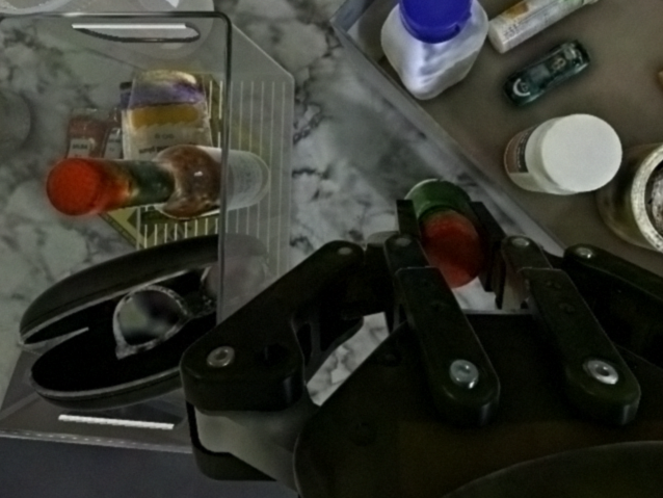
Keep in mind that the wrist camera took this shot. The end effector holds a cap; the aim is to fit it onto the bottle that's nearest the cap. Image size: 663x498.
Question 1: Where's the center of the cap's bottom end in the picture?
(443, 239)

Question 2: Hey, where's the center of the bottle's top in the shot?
(443, 237)

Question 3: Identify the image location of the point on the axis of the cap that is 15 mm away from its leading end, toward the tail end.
(451, 260)

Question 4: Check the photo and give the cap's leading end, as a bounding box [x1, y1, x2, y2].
[412, 210, 475, 268]

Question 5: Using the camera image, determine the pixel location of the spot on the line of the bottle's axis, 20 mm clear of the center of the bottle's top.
(446, 245)

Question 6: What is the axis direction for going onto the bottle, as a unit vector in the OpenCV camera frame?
[0.10, 0.03, 0.99]

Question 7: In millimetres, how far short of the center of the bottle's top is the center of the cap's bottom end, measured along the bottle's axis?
Hard to tell when looking along the axis: probably 0 to 17 mm. A side view would settle it.

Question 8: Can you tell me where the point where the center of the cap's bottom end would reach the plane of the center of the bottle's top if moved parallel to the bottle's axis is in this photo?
(443, 237)

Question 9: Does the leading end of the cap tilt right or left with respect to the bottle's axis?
left

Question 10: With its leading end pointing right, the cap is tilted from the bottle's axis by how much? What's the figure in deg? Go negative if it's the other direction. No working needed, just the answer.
-8

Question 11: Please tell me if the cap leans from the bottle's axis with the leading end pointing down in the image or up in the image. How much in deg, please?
up, 20°

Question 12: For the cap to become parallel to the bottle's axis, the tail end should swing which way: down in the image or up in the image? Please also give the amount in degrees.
up, 20°

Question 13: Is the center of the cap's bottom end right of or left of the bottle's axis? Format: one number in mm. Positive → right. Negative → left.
-0.3
